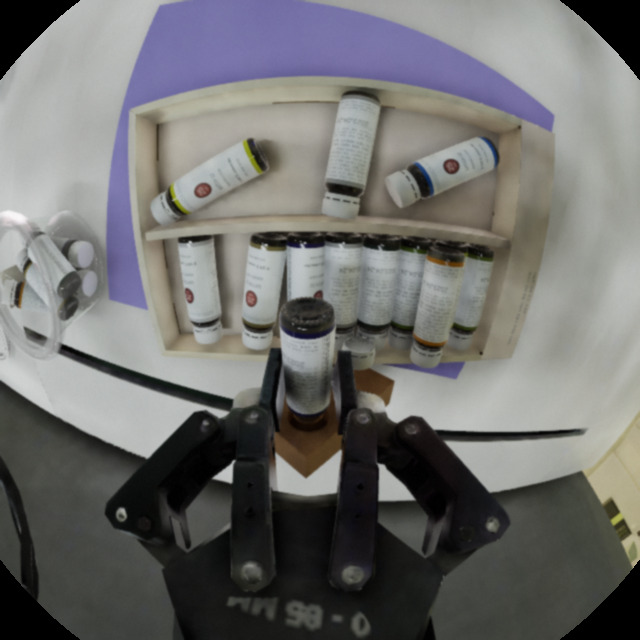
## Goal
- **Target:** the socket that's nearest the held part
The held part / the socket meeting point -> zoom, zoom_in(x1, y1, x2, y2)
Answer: zoom_in(210, 250, 410, 450)
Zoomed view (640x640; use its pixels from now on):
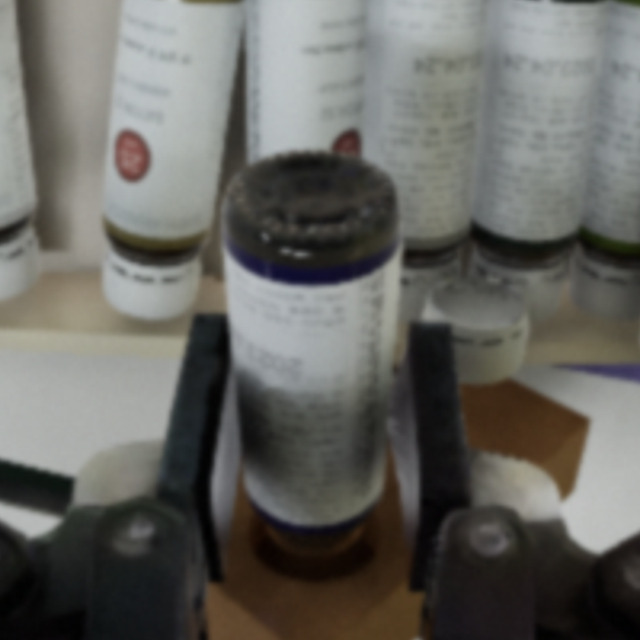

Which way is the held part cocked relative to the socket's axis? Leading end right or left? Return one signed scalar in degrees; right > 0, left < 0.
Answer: 1

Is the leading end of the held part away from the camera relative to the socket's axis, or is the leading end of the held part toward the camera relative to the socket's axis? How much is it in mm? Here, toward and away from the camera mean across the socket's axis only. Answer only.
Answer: toward, 1 mm

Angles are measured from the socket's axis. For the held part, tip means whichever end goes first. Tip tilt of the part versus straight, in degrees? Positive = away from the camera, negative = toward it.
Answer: +8°

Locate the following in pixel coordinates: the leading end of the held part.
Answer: (314, 516)

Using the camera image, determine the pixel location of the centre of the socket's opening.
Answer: (314, 531)

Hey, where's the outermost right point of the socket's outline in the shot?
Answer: (381, 531)

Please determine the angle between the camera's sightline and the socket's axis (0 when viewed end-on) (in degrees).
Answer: 43°

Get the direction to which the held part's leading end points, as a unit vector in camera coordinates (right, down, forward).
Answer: [-0.02, 0.82, 0.57]

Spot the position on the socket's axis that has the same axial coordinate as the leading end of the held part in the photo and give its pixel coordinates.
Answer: (315, 514)

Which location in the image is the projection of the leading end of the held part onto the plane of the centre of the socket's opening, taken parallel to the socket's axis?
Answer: (314, 534)
